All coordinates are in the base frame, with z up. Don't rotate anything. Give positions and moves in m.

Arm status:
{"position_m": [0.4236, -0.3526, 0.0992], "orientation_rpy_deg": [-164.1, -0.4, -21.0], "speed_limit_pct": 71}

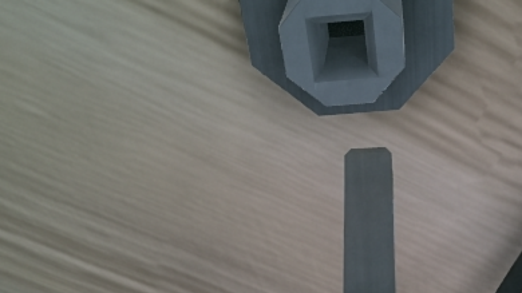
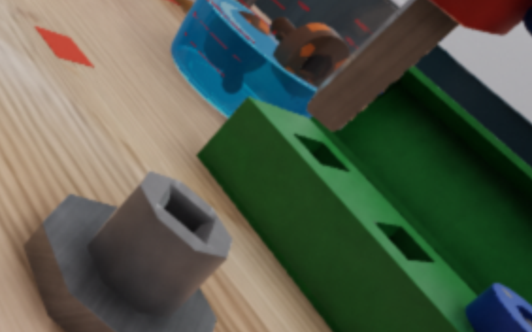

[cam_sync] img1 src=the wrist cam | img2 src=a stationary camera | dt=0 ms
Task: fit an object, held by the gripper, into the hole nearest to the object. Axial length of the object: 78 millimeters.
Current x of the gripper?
0.4236
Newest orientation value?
[-164.1, -0.4, -21.0]
